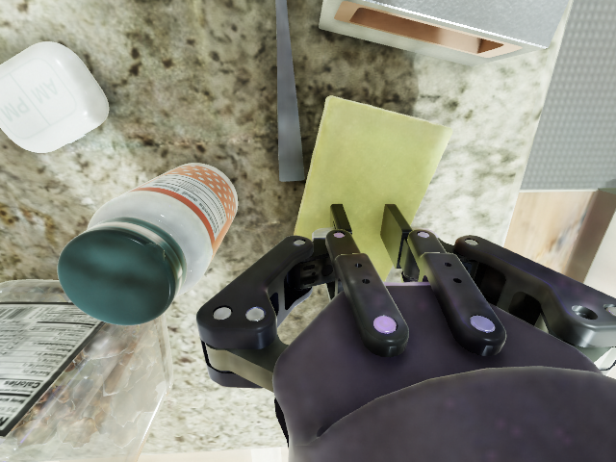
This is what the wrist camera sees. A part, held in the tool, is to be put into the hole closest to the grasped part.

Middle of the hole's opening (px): (424, 32)
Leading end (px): (389, 110)
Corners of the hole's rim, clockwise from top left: (358, 6), (507, 45), (477, 54), (349, 21)
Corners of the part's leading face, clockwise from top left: (328, 93), (439, 123), (455, 128), (330, 96)
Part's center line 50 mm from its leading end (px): (360, 195)
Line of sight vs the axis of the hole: 75°
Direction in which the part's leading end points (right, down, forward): [0.23, -0.86, -0.46]
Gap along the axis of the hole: 35.5 mm
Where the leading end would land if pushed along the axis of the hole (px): (411, 33)
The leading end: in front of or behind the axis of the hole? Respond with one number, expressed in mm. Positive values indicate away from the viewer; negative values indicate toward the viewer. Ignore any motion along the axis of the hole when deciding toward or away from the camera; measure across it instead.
4.6
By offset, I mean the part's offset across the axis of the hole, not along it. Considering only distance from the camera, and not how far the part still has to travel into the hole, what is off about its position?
It is too far from the camera
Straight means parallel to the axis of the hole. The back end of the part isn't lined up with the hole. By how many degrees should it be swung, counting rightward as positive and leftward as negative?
+4°
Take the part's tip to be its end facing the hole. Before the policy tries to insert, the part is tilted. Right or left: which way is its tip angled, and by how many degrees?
Right, 4 degrees
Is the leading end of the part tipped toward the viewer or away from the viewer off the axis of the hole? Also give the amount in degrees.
Toward, 5°
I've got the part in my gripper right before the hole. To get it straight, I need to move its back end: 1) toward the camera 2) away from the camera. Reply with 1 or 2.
1
